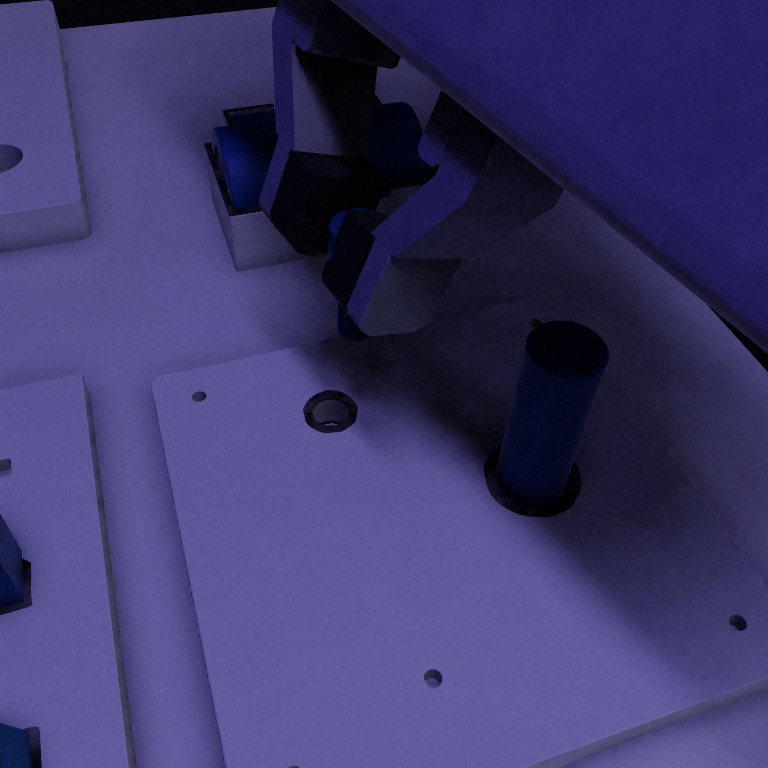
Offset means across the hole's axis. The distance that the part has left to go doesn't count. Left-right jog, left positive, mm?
5.8 mm

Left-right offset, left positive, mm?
-5.8 mm

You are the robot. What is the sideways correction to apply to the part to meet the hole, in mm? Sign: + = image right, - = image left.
-5.8 mm

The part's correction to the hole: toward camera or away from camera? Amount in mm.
Toward camera, 3.5 mm.

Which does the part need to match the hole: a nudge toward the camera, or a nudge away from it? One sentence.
It needs a nudge toward the camera.

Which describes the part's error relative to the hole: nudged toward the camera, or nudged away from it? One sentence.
It's nudged away from the camera.
